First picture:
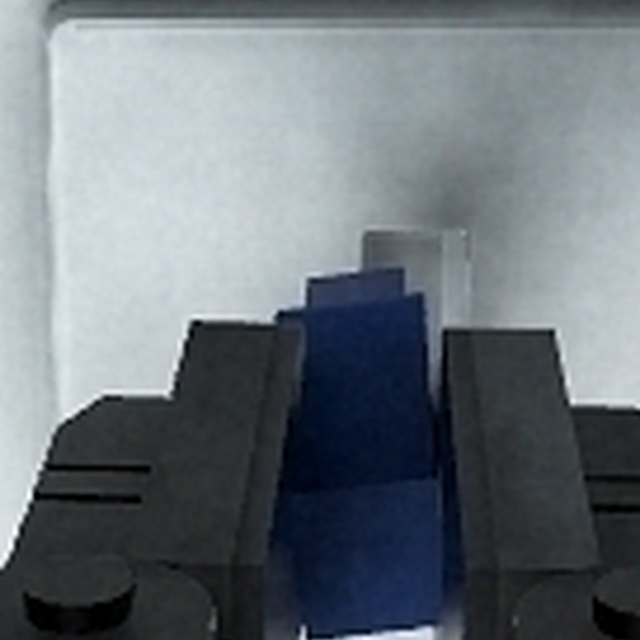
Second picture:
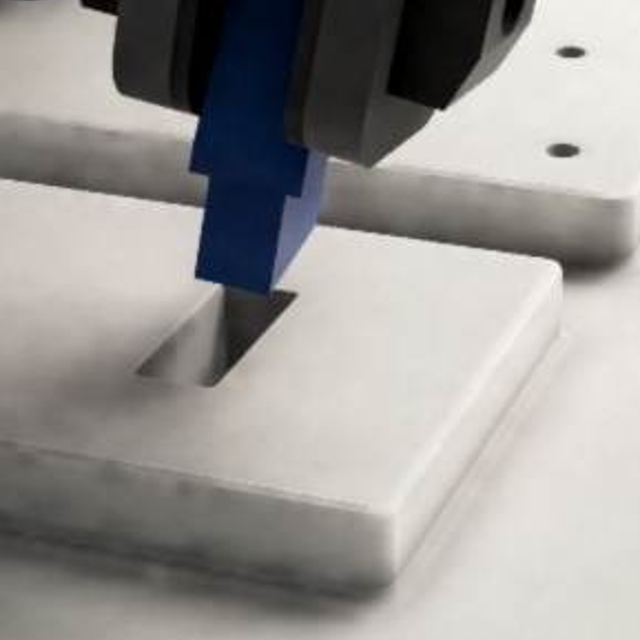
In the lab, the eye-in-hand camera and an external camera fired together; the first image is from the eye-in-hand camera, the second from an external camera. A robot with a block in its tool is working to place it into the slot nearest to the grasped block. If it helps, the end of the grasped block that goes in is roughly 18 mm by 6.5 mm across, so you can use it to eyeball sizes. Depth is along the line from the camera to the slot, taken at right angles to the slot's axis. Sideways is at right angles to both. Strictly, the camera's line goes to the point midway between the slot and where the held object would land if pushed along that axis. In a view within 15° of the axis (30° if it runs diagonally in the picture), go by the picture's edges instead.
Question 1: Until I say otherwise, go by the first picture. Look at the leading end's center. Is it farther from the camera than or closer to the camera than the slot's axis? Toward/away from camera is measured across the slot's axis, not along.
closer
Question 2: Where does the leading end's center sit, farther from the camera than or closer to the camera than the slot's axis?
closer
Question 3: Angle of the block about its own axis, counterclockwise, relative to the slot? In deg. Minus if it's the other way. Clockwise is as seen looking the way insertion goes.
9
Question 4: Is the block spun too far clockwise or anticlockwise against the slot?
anticlockwise
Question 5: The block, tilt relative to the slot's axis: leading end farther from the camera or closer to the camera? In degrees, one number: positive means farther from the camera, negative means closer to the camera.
-1
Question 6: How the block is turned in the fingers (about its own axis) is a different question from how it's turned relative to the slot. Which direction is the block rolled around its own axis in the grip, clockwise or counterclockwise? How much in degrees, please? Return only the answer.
9° counterclockwise
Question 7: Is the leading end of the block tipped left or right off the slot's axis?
right
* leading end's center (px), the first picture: (374, 398)
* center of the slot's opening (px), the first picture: (413, 366)
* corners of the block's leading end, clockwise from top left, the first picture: (306, 278), (404, 266), (438, 514), (345, 525)
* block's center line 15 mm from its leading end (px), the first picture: (371, 486)
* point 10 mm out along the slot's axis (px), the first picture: (437, 404)
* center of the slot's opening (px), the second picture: (218, 331)
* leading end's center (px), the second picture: (257, 249)
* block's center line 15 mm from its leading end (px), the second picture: (284, 86)
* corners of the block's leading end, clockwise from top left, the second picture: (247, 207), (316, 223), (268, 296), (193, 277)
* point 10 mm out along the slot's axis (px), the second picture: (214, 228)
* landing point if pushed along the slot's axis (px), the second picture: (260, 339)
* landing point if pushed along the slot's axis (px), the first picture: (356, 365)
